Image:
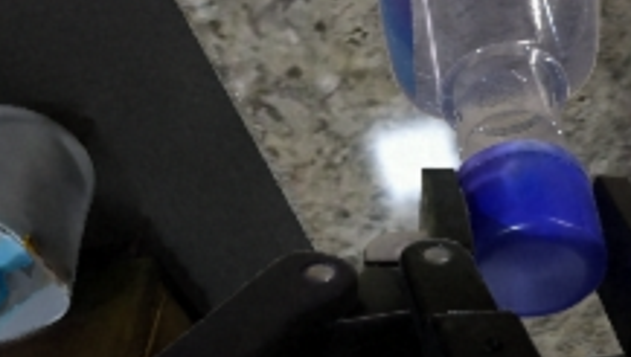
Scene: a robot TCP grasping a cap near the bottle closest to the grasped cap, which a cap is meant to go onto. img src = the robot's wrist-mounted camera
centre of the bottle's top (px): x=512, y=147
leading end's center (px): x=518, y=192
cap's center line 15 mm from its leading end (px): x=527, y=244
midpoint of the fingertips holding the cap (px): x=516, y=211
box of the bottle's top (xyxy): [458, 106, 565, 185]
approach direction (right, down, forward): [-0.01, -0.65, 0.76]
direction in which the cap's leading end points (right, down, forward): [0.00, -0.64, 0.77]
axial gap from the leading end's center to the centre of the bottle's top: 17.0 mm
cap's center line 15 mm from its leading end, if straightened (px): x=527, y=245
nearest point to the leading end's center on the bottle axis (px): x=521, y=199
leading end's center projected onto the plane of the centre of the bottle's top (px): x=509, y=140
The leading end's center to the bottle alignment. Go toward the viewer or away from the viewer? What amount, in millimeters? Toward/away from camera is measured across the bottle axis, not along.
2.4 mm away
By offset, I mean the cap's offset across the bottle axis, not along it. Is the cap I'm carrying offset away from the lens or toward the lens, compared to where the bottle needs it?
It's offset toward the lens.
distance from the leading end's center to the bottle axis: 2.4 mm
